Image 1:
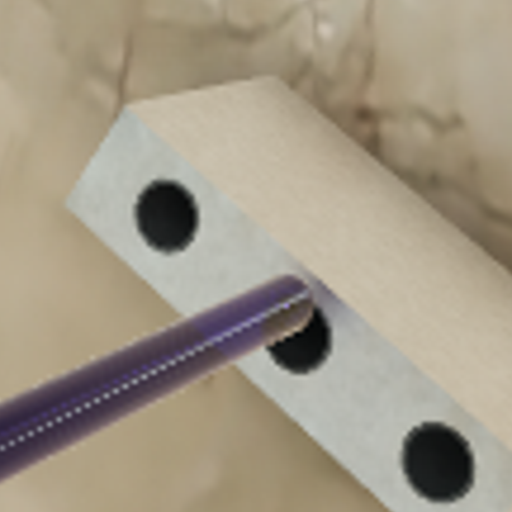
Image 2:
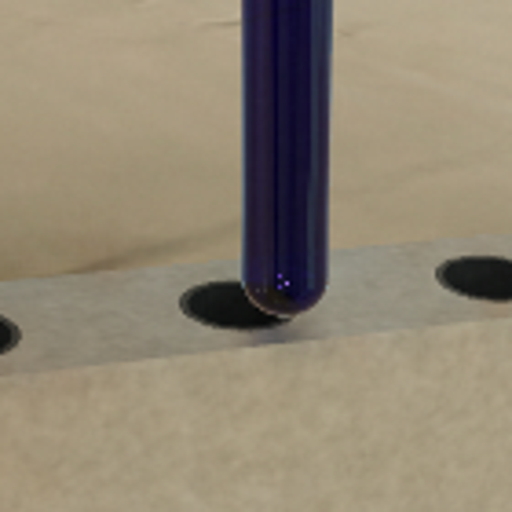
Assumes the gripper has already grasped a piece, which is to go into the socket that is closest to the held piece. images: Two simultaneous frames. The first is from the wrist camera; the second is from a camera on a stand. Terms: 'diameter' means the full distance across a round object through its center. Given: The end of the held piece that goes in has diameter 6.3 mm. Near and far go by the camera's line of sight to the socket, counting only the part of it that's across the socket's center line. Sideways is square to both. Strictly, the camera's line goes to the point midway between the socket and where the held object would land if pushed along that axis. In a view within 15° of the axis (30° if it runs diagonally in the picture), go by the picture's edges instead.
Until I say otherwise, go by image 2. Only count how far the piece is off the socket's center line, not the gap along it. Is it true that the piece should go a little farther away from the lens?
Yes
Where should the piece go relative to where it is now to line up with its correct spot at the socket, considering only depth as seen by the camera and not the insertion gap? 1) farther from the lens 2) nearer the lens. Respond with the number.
1
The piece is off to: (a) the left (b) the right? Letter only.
b
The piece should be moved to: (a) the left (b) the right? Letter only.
a
